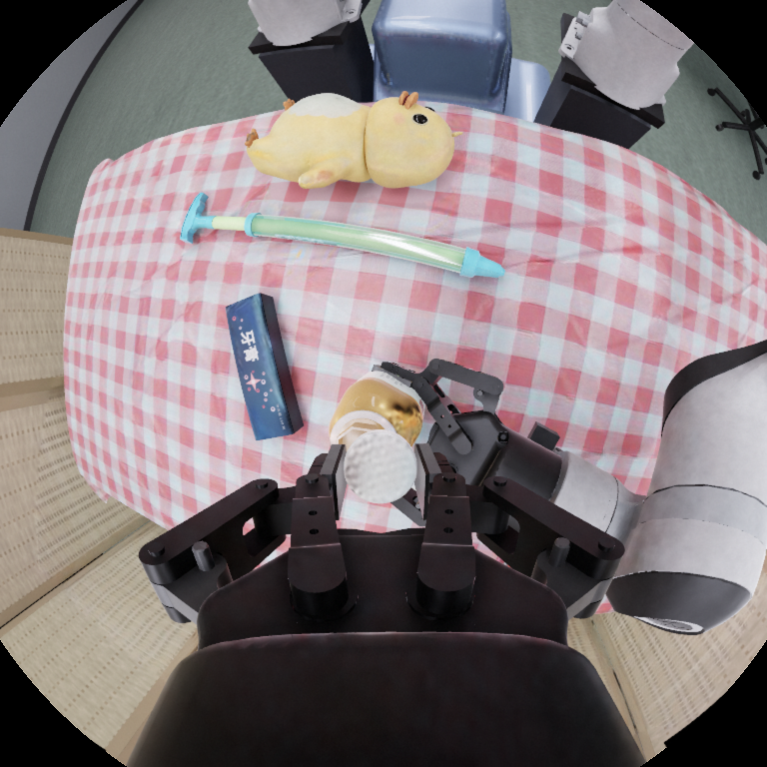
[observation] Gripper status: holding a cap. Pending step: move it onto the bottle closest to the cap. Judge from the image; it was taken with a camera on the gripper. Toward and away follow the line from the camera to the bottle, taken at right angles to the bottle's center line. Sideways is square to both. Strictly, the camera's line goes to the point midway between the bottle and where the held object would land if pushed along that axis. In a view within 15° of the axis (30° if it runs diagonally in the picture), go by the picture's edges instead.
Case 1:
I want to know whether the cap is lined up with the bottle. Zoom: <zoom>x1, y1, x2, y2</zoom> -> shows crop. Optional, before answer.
<zoom>290, 400, 460, 570</zoom>
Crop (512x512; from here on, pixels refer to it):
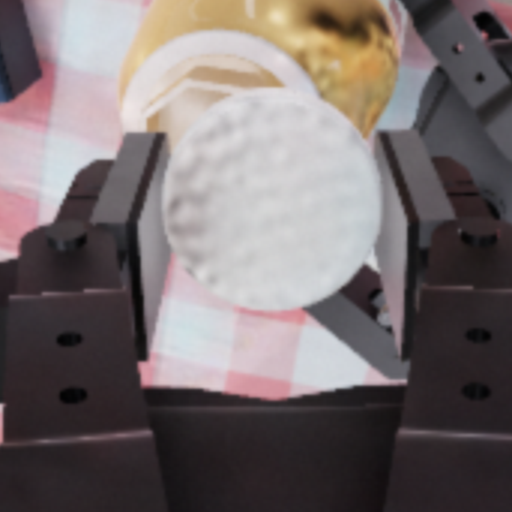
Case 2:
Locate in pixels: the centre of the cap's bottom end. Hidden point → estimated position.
[272, 191]
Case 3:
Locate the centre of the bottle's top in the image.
[210, 155]
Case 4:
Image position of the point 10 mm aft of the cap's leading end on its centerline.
[272, 202]
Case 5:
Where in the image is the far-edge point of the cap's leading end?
[227, 282]
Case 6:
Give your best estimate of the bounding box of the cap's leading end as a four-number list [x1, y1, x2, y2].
[167, 87, 376, 291]
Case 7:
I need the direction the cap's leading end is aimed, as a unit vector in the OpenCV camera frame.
[-0.01, 0.07, 1.00]
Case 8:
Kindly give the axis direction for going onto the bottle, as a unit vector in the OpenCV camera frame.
[0.14, -0.15, 0.98]
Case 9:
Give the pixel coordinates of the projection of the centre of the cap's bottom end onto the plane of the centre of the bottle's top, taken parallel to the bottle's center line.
[284, 160]
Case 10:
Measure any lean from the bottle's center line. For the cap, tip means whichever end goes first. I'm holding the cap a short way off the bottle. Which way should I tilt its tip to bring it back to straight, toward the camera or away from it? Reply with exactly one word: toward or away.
toward
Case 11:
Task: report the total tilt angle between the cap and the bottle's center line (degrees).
16
